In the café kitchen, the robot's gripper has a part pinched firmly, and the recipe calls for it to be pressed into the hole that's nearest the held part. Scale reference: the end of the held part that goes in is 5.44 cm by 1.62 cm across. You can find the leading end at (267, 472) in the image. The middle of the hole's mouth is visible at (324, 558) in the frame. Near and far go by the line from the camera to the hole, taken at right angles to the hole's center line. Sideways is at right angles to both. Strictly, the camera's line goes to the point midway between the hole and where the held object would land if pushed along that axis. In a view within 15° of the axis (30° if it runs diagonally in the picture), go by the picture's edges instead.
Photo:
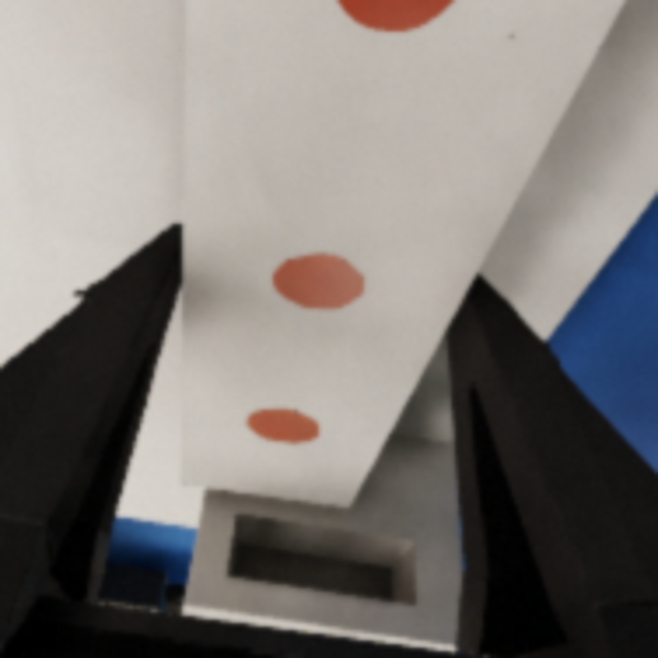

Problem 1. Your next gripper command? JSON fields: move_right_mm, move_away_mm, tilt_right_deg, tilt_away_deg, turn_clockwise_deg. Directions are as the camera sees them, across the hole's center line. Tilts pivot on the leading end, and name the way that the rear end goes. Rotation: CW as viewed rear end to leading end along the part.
{"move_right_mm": 26.7, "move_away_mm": -16.7, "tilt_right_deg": 1, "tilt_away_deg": 1, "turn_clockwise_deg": 1}
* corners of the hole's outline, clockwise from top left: (236, 513), (415, 541), (416, 606), (226, 576)
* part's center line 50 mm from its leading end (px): (287, 397)
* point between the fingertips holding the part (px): (324, 240)
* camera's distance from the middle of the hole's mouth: 22.6 cm
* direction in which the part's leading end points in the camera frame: [-0.12, 0.61, 0.79]
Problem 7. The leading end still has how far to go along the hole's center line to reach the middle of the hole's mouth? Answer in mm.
Unclear at this size: about 0 to 21 mm. A closer look would settle it.
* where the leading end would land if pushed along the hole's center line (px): (266, 476)
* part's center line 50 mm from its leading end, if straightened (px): (289, 396)
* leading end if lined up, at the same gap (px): (325, 555)
